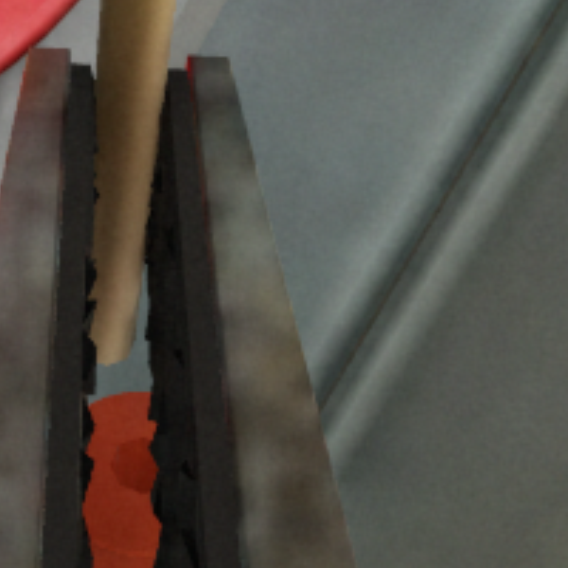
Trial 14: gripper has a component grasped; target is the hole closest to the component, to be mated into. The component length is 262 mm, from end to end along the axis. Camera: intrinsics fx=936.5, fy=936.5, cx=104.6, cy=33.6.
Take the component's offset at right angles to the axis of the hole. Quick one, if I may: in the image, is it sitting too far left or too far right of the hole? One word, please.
left

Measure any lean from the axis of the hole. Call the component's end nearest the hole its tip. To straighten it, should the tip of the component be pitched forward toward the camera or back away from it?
The tip should be pitched forward toward the camera.

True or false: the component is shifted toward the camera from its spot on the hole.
False

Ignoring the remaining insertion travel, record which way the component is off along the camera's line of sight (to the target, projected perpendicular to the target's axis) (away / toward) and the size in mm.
Away, 7.1 mm

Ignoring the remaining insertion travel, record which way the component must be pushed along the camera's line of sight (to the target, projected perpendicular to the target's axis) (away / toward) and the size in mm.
Toward, 7.1 mm

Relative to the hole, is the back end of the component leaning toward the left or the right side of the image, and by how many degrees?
Toward the right side, 3 degrees

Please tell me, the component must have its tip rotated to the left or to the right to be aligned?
To the right.

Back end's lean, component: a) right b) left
a
